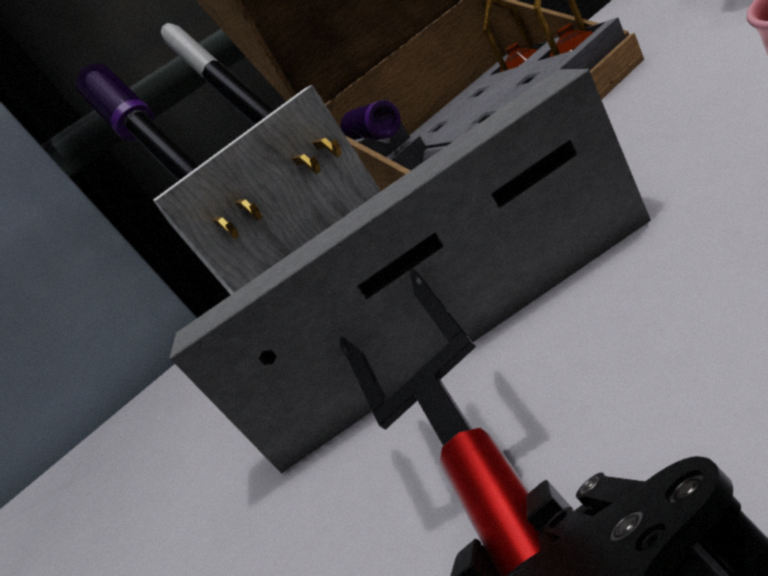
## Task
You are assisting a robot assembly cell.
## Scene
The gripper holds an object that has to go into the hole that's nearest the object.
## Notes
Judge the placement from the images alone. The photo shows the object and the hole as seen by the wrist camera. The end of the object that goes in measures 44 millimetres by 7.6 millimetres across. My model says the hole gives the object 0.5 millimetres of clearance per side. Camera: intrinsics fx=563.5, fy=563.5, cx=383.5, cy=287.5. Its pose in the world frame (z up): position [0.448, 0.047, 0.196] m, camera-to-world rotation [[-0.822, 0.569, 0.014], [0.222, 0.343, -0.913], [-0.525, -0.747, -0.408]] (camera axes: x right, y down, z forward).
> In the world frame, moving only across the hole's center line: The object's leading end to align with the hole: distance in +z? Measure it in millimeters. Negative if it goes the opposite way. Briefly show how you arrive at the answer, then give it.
Move right ≈ 17.6 mm, along [-0.84, 0.00, -0.54]
Move down in the image ≈ -6.9 mm, along [0.54, 0.00, -0.84]
z: 17.6 × -0.54 + -6.9 × -0.84 = -3.7 mm
=> -3.7
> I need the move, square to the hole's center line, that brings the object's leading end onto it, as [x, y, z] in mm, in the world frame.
[-18.5, 0.0, -3.7]
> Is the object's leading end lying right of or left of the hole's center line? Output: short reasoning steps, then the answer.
Leading end at (378, 306), hole at (400, 266)
Gap along the axis ≈ 30.2 mm
Pushed straight in, it lands at (364, 282)
Its miss has a component of 36.3 px left
Scale that way ≈ 2.07 px/mm
Offset = 36.3 / 2.07 = 17.5 mm
=> Left
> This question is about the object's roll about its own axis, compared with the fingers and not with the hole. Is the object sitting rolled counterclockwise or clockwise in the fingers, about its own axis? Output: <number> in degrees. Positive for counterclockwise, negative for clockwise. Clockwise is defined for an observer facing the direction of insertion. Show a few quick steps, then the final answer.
Across its leading end, its midline runs from (341, 341) to (415, 270)
Square in the fingers, that would run from (341, 341) to (415, 270)
So it's rolled about 0°
=> 0
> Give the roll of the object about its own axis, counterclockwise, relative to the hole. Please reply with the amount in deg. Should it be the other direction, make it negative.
+12
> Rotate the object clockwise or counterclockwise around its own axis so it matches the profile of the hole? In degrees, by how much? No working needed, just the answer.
Clockwise, 12°
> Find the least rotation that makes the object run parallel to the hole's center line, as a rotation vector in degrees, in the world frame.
[13, 0, 0]
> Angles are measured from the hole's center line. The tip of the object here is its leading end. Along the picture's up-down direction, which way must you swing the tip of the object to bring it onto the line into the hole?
Downward
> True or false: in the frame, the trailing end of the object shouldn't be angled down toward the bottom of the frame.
True
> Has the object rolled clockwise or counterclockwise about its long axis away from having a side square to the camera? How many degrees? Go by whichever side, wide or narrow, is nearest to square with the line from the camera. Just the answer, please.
Counterclockwise, 16°
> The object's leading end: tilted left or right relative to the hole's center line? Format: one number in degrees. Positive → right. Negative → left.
-7
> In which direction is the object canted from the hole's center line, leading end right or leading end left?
Left
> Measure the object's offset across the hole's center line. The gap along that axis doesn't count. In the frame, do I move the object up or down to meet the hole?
up
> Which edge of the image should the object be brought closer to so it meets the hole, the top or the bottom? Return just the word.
top
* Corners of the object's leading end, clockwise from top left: (338, 339), (412, 267), (418, 273), (344, 343)
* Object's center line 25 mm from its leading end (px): (398, 340)
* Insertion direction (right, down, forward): [-0.22, -0.34, 0.91]
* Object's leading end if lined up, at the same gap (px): (418, 288)
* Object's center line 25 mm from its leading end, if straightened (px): (391, 330)
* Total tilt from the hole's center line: 13°
